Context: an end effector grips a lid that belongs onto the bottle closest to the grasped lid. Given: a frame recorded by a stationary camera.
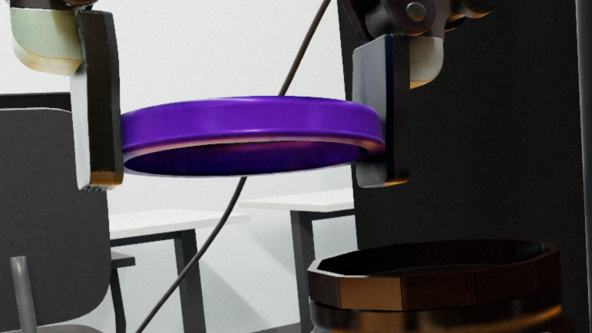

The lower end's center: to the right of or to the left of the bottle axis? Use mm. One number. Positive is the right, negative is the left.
-41.8
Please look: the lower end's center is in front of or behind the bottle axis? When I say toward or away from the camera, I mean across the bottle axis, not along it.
behind
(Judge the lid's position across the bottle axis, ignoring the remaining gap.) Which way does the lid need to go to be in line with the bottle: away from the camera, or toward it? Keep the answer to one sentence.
It needs to go toward the camera.
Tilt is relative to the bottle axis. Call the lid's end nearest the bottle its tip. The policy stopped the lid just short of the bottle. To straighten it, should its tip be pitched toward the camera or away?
Its tip should be pitched away from the camera.
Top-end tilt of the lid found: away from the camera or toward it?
The top end is tilted 10° away from the camera.
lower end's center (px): (249, 160)
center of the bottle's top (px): (433, 255)
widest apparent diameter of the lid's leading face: 283 px
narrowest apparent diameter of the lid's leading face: 38 px
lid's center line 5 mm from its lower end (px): (248, 139)
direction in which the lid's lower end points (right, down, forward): [0.09, 1.00, -0.02]
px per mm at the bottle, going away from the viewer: 0.7
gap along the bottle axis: 24.8 mm
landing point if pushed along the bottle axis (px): (259, 259)
